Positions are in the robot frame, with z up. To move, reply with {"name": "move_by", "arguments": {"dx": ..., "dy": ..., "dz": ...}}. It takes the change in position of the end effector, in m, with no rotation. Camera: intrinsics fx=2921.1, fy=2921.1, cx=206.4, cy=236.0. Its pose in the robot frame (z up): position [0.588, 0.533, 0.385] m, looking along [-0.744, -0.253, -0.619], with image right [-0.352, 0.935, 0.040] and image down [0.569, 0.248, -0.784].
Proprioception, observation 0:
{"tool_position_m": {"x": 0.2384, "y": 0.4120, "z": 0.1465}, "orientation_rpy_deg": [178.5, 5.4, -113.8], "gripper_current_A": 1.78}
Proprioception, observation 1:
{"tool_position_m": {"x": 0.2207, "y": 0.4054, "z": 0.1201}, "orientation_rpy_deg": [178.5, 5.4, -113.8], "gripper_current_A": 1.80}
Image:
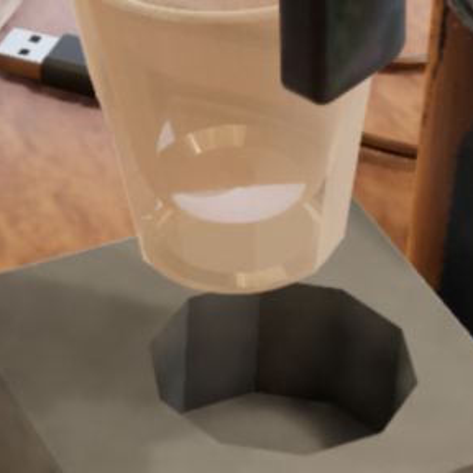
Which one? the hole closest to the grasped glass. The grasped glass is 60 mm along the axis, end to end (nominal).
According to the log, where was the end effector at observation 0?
{"x": 0.2384, "y": 0.4120, "z": 0.1465}
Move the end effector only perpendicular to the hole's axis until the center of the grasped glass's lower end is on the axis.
{"name": "move_by", "arguments": {"dx": -0.0036, "dy": 0.0083, "dz": 0.0000}}
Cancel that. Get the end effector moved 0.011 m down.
{"name": "move_by", "arguments": {"dx": 0.0000, "dy": 0.0000, "dz": -0.0110}}
